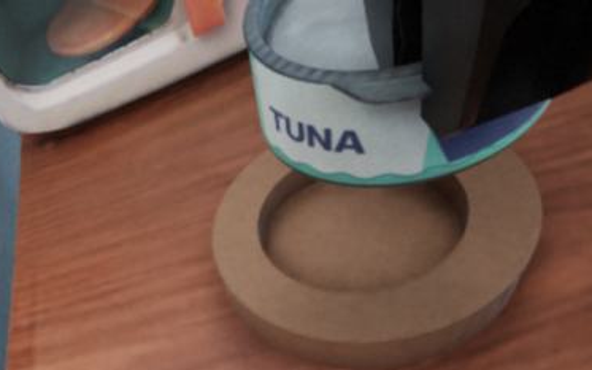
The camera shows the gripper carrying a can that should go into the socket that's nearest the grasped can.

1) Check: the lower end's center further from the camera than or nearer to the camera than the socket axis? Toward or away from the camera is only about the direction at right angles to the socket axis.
nearer
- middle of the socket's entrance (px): (353, 213)
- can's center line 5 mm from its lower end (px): (392, 79)

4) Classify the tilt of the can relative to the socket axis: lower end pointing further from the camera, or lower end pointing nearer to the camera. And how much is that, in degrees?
0°
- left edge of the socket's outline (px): (257, 219)
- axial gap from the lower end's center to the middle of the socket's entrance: 56.5 mm
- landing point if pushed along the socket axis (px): (380, 227)
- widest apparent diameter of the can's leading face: 298 px
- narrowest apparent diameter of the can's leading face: 169 px
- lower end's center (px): (390, 95)
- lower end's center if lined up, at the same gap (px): (354, 84)
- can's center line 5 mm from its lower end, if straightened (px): (392, 79)
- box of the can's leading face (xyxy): [263, 13, 554, 190]
